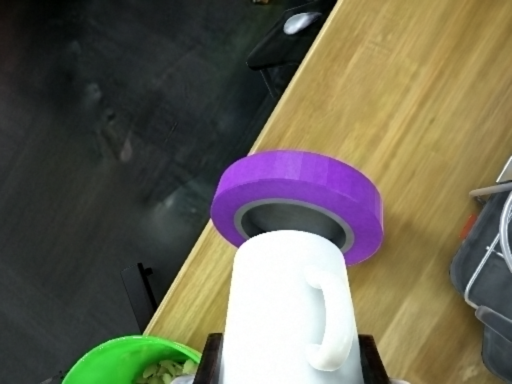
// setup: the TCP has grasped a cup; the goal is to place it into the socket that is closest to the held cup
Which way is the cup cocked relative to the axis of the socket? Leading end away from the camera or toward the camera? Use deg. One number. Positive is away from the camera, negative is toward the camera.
6
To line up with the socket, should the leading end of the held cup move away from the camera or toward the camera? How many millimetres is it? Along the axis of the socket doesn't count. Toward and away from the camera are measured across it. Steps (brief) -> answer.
Leading end at [288, 255], socket at [292, 232]
Gap along the axis ≈ 16.0 mm
Pushed straight in, it lands at [292, 233]
Its miss has a component of 0.7 px away from the camera
Scale that way ≈ 0.75 px/mm
Offset = 0.7 / 0.75 = 0.9 mm
Answer: toward, 0.9 mm
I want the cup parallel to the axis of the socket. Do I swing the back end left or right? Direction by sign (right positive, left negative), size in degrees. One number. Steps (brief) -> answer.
Leading end at [288, 255]
50 mm back along its center line: [291, 338]
If it were straight, that would be at [275, 338]
The difference has a component of 15.7 px right
At about 1.89 px/mm, that's 15.7 / 1.89 = 8.3 mm
Its back end leans asin(8.3 / 50) = 10° that way, so its leading end points left
Answer: -10
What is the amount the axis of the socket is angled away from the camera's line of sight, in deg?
61°
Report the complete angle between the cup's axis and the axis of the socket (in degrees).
11°
